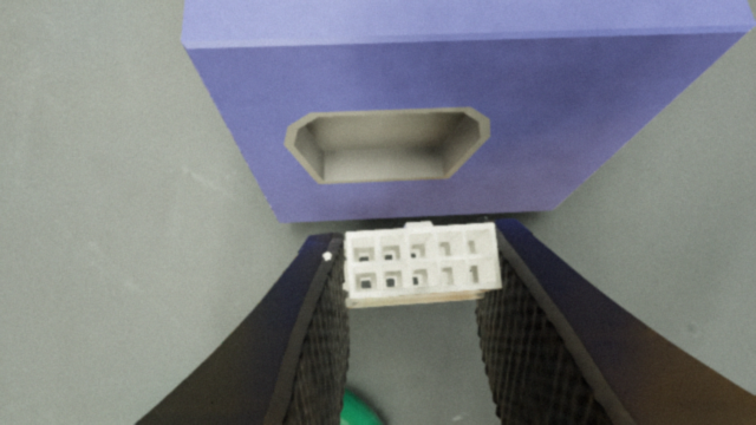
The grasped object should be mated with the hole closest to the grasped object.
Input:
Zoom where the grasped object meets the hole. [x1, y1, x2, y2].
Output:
[220, 30, 560, 370]
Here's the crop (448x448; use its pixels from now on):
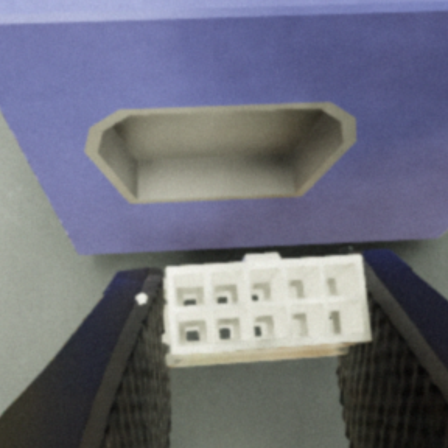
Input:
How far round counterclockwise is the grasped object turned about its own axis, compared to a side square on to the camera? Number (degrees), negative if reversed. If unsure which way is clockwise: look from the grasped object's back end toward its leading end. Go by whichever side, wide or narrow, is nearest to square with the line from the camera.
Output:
-6.7
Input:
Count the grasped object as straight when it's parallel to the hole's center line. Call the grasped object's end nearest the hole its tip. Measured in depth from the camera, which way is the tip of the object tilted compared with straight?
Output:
Toward the camera
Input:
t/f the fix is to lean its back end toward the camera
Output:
true
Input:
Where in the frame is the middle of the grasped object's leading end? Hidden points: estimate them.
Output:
(252, 268)
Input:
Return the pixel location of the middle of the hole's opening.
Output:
(220, 160)
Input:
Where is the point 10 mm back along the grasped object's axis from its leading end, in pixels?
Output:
(259, 345)
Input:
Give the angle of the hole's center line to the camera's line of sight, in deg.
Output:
63.2
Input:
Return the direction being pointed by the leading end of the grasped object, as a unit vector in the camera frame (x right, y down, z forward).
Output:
[-0.07, -0.98, 0.21]
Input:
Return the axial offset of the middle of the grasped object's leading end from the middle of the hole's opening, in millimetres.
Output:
16.0
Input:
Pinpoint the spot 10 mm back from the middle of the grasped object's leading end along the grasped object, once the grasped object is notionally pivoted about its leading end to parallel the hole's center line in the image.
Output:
(259, 344)
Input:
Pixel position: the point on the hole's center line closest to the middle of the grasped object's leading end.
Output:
(228, 270)
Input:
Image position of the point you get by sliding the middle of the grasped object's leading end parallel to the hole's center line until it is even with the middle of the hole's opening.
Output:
(243, 158)
